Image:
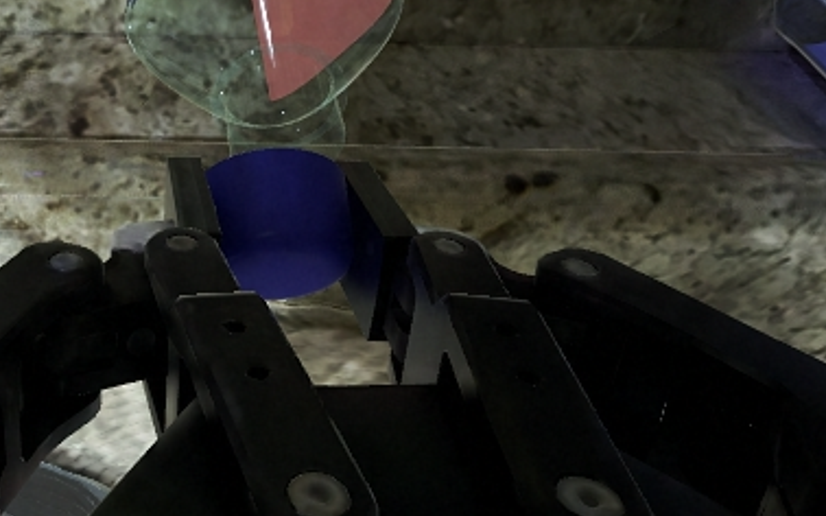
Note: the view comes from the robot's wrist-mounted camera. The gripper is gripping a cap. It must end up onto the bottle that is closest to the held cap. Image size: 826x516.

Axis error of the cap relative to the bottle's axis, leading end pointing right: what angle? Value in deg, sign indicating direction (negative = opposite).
3.2

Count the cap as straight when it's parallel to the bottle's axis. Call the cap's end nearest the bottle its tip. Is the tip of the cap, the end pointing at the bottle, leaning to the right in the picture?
Yes

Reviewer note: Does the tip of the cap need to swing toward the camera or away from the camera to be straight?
The tip needs to swing 12.3° away from the camera.
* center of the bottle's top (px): (287, 142)
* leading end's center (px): (269, 188)
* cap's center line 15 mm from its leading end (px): (275, 252)
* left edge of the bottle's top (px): (229, 153)
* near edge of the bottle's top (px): (280, 99)
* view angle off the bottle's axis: 44.3 deg
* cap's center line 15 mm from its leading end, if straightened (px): (278, 243)
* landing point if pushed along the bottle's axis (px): (262, 145)
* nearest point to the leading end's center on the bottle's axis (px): (295, 184)
